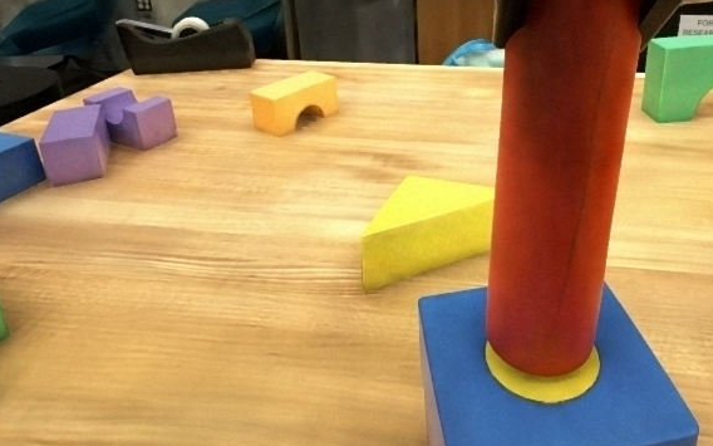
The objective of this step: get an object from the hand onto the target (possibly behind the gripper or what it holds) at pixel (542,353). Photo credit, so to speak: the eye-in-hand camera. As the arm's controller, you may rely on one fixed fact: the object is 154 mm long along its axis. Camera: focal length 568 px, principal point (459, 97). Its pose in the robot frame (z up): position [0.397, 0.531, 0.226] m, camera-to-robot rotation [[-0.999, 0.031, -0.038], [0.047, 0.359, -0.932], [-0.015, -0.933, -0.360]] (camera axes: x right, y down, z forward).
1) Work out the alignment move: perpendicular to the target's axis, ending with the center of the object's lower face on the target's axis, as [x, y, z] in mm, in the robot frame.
[-0.2, 6.1, 0.0]

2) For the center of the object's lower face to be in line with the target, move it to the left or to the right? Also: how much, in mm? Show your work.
Leading end at (538, 333), target at (542, 353)
Gap along the axis ≈ 2.7 mm
Pushed straight on, it lands at (538, 339)
Its miss has a component of 4.3 px to the left
Scale that way ≈ 2.94 px/mm
Offset = 4.3 / 2.94 = 1.5 mm
Final answer: 1.5 mm right

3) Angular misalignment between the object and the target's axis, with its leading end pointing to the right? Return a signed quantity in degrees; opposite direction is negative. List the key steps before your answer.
Leading end at (538, 333)
50 mm back along its center line: (553, 212)
If it were straight, that would be at (544, 209)
The difference has a component of 8.9 px to the right
At about 3.22 px/mm, that's 8.9 / 3.22 = 2.8 mm
Its tail end leans asin(2.8 / 50) = 3° that way, so its leading end points to the left
Final answer: -3

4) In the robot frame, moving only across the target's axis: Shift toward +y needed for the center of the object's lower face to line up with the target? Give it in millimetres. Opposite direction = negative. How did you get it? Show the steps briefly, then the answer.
Move to the right ≈ 1.5 mm, along [-0.98, 0.21, 0.00]
Move further from the camera ≈ -6.0 mm, along [-0.21, -0.98, 0.00]
y: 1.5 × 0.21 + -6.0 × -0.98 = 6.2 mm
Final answer: 6.2

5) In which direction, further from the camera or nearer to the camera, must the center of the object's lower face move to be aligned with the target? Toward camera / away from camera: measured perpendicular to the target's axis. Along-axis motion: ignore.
Nearer

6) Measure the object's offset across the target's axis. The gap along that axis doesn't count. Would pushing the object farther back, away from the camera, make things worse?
Yes

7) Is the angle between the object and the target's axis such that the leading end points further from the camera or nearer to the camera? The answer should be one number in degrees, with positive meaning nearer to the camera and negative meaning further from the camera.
-1

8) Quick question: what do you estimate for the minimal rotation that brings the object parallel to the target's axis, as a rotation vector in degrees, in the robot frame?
[2, 3, 0]

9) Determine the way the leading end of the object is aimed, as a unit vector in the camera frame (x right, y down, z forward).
[-0.04, 0.92, 0.39]

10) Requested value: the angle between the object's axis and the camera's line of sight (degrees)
45

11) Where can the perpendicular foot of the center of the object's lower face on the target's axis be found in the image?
(542, 346)
